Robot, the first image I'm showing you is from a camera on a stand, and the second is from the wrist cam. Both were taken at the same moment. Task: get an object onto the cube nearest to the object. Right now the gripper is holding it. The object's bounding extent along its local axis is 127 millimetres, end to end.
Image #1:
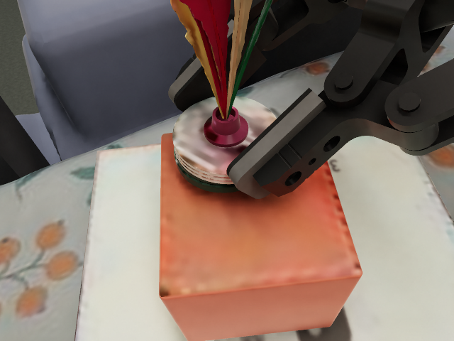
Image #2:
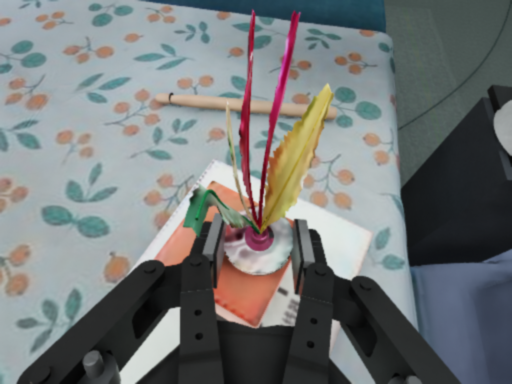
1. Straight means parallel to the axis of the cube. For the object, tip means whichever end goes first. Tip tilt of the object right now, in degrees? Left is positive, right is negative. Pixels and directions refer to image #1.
+2°
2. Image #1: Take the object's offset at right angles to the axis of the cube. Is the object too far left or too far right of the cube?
left
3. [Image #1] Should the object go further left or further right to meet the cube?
right
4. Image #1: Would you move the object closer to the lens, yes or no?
Yes
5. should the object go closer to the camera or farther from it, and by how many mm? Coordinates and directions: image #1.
closer to the camera, 15.5 mm
